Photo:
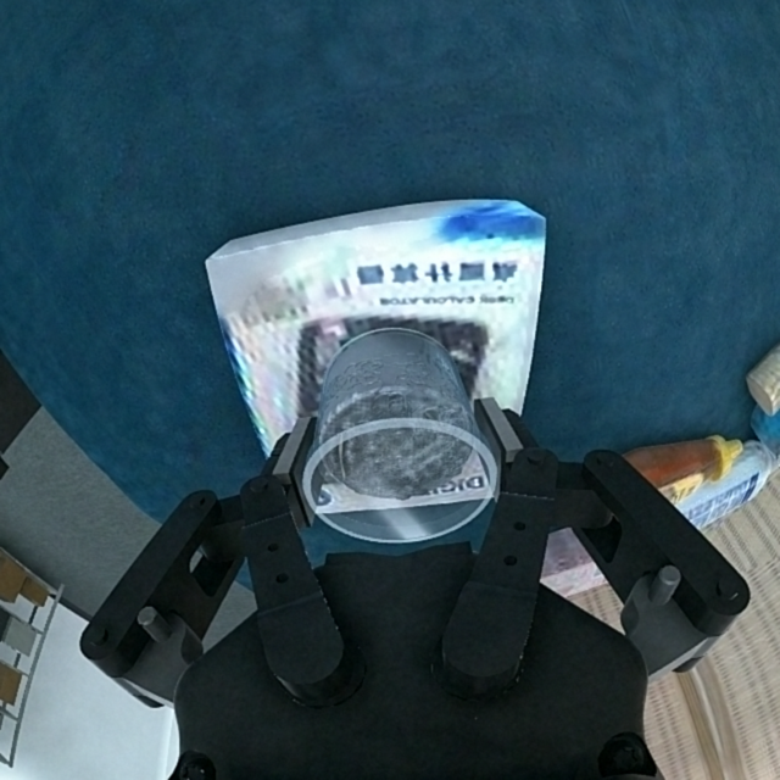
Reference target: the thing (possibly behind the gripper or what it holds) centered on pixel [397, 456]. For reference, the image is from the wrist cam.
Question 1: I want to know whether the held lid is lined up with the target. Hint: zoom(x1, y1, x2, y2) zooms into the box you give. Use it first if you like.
zoom(230, 280, 560, 610)
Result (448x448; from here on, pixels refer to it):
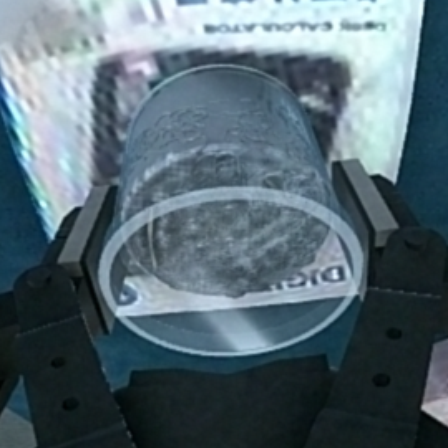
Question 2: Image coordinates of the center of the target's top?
[227, 238]
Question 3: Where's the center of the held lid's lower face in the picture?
[230, 265]
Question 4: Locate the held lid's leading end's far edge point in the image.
[237, 334]
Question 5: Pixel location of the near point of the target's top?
[219, 144]
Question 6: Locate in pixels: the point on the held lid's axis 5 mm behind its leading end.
[231, 282]
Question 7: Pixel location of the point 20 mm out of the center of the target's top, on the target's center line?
[233, 301]
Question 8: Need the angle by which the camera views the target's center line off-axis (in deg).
45.4°
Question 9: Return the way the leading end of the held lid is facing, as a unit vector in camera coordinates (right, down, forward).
[-0.03, -0.59, 0.80]
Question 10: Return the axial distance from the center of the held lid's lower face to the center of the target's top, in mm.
11.4 mm
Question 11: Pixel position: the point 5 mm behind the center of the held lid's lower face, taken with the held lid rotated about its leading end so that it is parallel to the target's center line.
[232, 282]
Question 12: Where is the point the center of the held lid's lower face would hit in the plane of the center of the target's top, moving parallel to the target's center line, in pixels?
[227, 231]
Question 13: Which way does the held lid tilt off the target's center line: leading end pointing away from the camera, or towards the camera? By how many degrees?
towards, 1.0°
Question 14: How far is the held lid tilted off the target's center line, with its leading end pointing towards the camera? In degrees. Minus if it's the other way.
1.0
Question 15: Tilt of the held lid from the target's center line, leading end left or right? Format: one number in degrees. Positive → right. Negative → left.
1.4
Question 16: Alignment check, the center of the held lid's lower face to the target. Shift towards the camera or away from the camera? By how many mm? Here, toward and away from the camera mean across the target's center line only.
away, 2.4 mm
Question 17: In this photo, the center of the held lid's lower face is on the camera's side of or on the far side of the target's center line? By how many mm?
camera's side, 2.4 mm
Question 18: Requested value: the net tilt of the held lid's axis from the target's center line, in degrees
1.7°
